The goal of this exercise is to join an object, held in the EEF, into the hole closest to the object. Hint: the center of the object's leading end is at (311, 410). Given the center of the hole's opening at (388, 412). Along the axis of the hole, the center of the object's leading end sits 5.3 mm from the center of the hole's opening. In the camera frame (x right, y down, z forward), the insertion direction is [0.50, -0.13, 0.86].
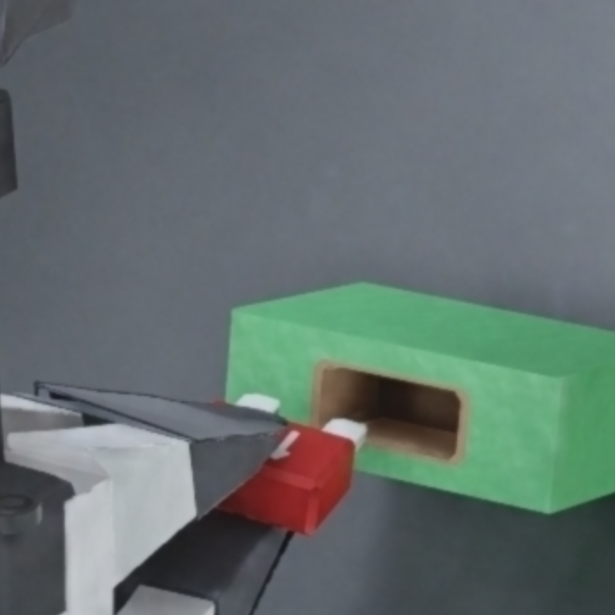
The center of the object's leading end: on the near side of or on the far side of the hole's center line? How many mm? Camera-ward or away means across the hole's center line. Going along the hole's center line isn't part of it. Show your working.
Leading end at (311, 410), hole at (388, 412)
Gap along the axis ≈ 5.3 mm
Pushed straight in, it lands at (333, 404)
Its miss has a component of 51.2 px to the far side
Scale that way ≈ 6.43 px/mm
Offset = 51.2 / 6.43 = 8.0 mm
Final answer: 8.0 mm to the far side

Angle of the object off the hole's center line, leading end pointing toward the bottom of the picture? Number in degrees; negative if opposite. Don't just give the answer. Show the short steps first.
Leading end at (311, 410)
20 mm back along its center line: (251, 477)
If it were straight, that would be at (222, 433)
The difference has a component of 50.1 px toward the bottom of the picture
At about 8.07 px/mm, that's 50.1 / 8.07 = 6.2 mm
Its rear end leans asin(6.2 / 20) = 18° that way, so its leading end points toward the top of the picture
Final answer: -18

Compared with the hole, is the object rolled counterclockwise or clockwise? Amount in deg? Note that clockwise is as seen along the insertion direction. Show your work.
Across its leading end, its midline runs from (253, 393) to (369, 427)
Matched to the hole, that would run from (253, 402) to (369, 418)
So it's rolled about 9° clockwise
Final answer: 9° clockwise

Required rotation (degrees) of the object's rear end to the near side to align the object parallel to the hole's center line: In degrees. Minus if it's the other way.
-6

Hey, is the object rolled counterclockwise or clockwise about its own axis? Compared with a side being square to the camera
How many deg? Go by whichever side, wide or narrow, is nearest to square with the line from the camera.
30° counterclockwise

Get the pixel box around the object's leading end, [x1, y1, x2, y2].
[252, 389, 369, 432]

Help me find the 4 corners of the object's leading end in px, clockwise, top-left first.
(254, 389), (369, 422), (368, 432), (252, 398)

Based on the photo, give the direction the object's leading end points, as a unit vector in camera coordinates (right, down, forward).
[0.31, -0.41, 0.86]

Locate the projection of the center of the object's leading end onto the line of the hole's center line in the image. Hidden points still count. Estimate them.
(366, 418)
